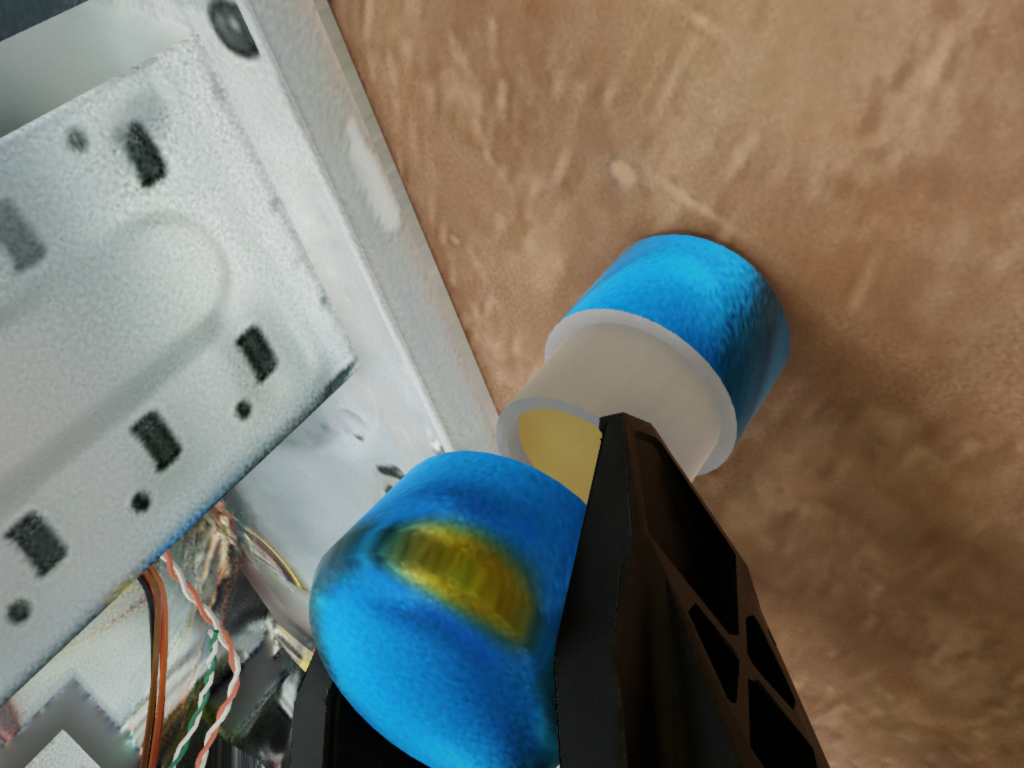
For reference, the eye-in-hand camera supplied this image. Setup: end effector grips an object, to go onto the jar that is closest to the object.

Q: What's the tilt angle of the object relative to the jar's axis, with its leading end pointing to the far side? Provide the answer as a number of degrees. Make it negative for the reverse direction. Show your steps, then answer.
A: If it were straight, the object would be seen about 64° from end-on
It's seen about 49° from end-on
Its rear end leans 64 - 49 = 15° to the near side, so its leading end points to the far side
Answer: 15

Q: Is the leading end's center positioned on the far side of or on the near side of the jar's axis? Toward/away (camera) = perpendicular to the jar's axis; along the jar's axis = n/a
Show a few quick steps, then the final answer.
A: Leading end at [510, 566], jar at [577, 474]
Gap along the axis ≈ 20.2 mm
Pushed straight on, it lands at [593, 455]
Its miss has a component of 24.4 px to the near side
Scale that way ≈ 4.16 px/mm
Offset = 24.4 / 4.16 = 5.9 mm
Answer: near side

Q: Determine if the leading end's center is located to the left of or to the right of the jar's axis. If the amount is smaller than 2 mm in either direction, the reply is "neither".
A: neither
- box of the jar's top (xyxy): [495, 398, 666, 544]
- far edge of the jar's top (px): [547, 514]
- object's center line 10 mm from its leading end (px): [468, 620]
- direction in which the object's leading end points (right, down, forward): [0.46, -0.46, 0.76]
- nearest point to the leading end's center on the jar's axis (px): [496, 582]
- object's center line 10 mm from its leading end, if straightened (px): [462, 629]
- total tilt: 15°
